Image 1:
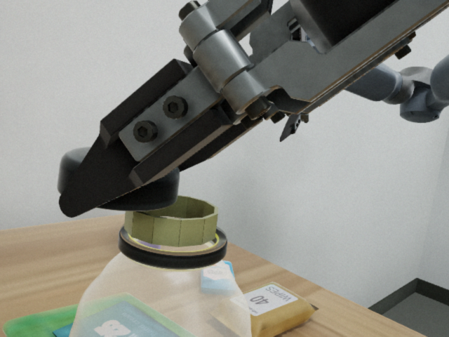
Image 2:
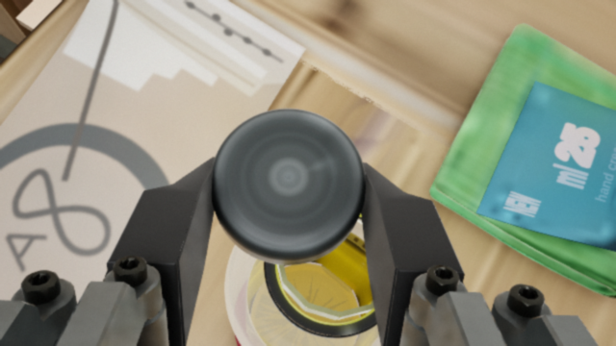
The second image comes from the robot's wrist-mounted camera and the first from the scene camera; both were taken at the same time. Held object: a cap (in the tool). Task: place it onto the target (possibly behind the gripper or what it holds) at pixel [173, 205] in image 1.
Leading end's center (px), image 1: [119, 192]
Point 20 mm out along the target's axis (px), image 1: [178, 154]
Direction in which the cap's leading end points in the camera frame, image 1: [-0.16, 0.97, 0.18]
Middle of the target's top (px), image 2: [339, 251]
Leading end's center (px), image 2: [288, 190]
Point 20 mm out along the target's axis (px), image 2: [348, 234]
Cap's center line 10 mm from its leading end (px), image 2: [288, 180]
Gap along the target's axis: 5.3 mm
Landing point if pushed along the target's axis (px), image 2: [287, 196]
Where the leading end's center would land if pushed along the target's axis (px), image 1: [118, 207]

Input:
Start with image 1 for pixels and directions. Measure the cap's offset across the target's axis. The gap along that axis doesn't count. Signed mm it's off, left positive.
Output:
20.0 mm

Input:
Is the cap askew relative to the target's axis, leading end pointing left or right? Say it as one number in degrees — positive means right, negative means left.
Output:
-2

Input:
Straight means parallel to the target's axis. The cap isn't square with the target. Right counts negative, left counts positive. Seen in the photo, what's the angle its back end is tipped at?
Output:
-2°

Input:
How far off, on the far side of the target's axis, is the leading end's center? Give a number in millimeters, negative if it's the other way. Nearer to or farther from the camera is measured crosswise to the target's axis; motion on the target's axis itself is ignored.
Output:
-7.2

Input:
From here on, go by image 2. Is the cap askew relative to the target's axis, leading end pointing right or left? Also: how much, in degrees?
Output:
0 degrees

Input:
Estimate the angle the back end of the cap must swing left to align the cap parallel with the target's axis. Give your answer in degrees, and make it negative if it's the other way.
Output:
0
